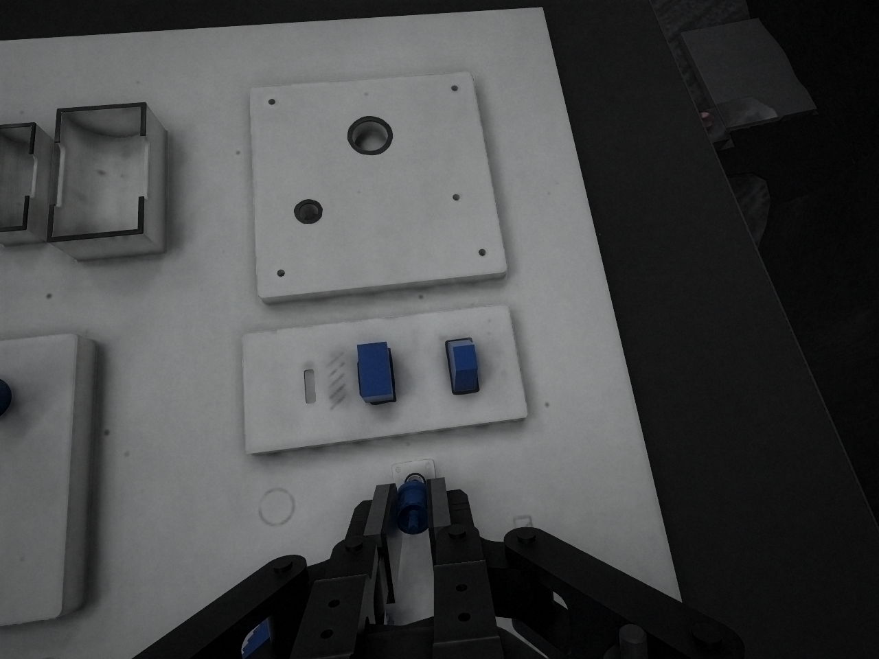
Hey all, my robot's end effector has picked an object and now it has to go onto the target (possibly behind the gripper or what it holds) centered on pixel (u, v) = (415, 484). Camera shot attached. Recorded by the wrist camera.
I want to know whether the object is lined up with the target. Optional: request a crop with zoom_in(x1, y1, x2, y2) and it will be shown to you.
zoom_in(350, 440, 460, 550)
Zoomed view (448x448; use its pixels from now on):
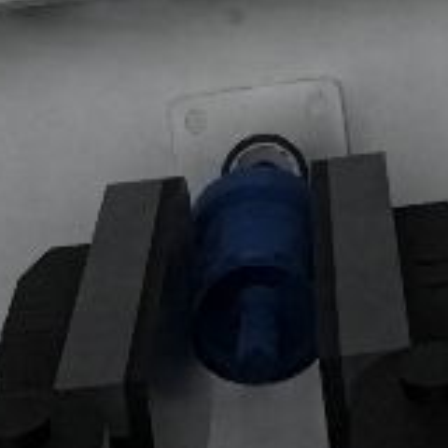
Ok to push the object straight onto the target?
No. Tilt the object's tail end 26 degrees up in the image, pivoting on its leading end. Move the object 4.4 mm up in the image. Then push it straight on.
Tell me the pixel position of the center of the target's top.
(264, 180)
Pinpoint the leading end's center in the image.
(259, 232)
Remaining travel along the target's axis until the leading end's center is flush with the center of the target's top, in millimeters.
Unclear from nearly end-on: roughly 0 to 11 mm. A look from the side would settle it.
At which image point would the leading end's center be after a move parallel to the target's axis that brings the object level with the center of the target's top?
(259, 230)
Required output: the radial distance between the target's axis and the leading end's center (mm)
4.5
